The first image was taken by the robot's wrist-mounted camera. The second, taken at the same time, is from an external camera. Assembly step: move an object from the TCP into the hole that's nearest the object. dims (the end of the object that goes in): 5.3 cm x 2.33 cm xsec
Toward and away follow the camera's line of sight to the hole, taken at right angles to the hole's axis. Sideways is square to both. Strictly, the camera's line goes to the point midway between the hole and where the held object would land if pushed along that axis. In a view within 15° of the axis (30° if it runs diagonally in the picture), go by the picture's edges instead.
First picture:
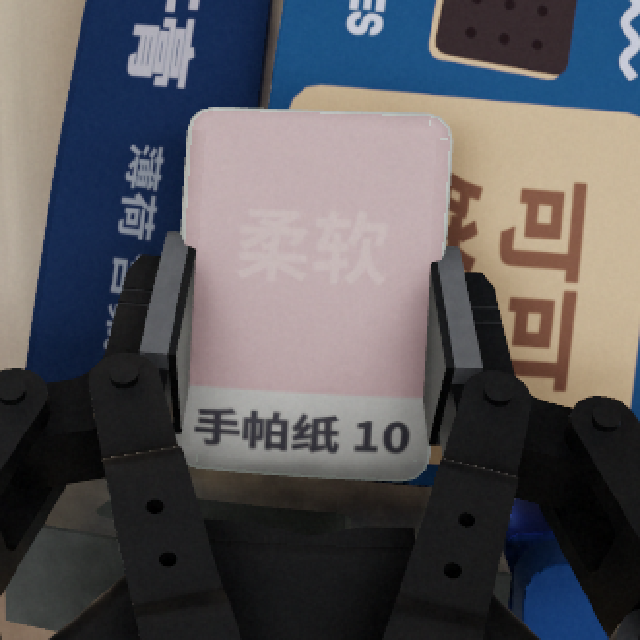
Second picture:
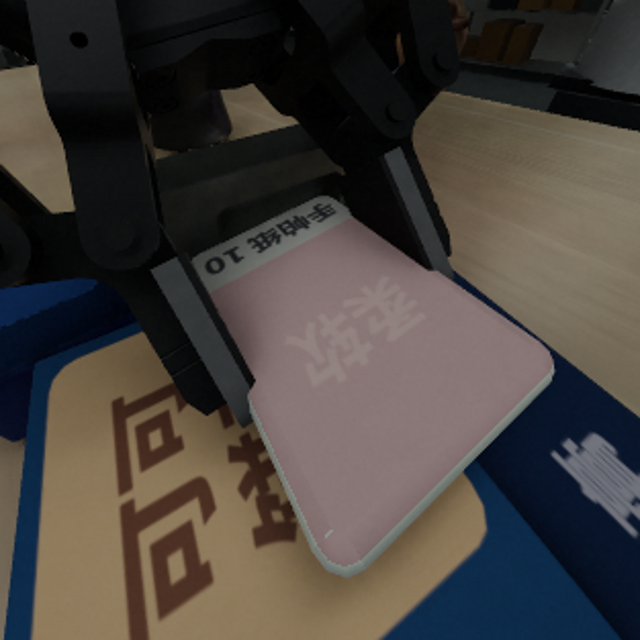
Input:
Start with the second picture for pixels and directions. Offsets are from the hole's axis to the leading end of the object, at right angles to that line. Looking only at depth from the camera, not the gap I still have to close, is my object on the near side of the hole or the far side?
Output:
It's on the near side.

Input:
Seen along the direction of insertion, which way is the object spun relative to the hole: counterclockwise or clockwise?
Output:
It's spun counterclockwise.

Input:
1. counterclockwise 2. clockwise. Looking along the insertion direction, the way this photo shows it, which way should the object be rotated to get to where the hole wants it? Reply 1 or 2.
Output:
2

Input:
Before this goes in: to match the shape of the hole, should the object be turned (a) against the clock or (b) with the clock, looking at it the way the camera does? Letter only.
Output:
b

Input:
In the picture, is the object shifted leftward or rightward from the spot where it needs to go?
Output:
It's shifted leftward.

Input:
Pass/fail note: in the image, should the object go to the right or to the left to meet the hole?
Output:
To the right

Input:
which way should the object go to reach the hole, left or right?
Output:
right
